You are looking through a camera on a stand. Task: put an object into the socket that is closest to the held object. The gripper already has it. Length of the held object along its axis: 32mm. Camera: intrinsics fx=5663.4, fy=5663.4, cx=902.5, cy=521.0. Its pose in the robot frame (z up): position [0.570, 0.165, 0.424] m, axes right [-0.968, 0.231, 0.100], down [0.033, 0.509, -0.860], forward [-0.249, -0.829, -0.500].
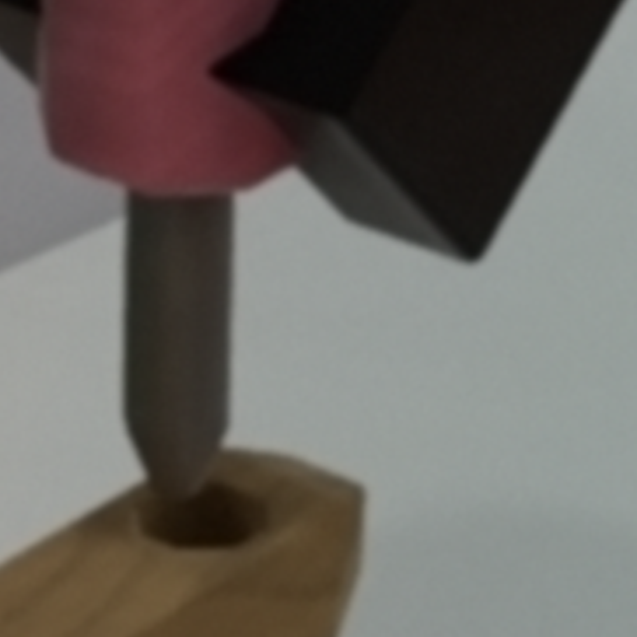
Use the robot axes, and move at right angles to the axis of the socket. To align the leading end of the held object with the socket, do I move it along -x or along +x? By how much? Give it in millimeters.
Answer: -x, 2 mm

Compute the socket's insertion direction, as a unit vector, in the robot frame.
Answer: [0.00, 0.00, -1.00]

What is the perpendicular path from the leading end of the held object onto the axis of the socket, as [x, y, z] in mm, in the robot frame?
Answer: [-1.5, -1.8, 0.0]

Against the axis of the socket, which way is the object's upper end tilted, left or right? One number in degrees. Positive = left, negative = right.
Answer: 1

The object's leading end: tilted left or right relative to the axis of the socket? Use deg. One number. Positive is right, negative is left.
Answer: 1

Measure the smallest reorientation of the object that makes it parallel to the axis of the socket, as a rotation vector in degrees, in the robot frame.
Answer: [-1, -1, 0]

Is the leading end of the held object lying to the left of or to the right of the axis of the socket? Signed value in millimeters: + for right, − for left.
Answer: -1

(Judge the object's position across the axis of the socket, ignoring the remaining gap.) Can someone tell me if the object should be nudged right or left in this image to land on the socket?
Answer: It should be nudged right.

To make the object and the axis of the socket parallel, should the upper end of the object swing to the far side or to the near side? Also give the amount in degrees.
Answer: near side, 1 degree

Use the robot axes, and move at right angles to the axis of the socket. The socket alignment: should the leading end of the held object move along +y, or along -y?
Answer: -y

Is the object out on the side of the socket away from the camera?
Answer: No
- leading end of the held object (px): (173, 492)
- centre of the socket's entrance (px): (198, 517)
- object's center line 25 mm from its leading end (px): (183, 25)
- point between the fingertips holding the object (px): (185, 147)
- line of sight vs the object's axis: 61 degrees
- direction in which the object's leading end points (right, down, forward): [-0.08, 0.87, 0.48]
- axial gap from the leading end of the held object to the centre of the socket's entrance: 3 mm
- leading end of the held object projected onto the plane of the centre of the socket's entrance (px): (172, 536)
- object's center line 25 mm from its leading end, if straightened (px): (192, 31)
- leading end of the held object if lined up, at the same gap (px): (200, 473)
